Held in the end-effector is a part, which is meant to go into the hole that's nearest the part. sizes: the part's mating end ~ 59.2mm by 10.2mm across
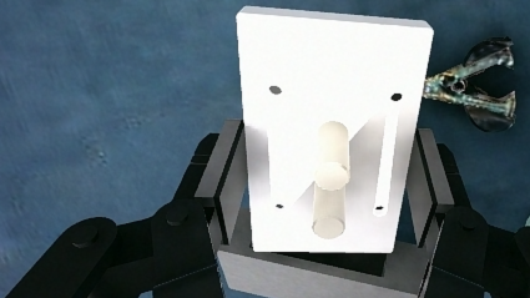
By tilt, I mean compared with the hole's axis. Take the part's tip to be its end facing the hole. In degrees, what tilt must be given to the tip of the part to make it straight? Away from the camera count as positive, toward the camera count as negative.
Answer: +13°

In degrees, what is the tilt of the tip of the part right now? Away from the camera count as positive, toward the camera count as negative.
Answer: -13°

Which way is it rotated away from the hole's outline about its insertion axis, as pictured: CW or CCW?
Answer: CCW

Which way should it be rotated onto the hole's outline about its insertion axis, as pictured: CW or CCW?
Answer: CW

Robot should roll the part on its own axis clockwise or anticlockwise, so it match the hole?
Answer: clockwise

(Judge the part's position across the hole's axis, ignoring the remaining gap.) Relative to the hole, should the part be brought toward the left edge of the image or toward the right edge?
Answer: It should be brought toward the left edge.

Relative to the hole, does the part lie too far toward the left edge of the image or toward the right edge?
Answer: It lies too far toward the right edge.
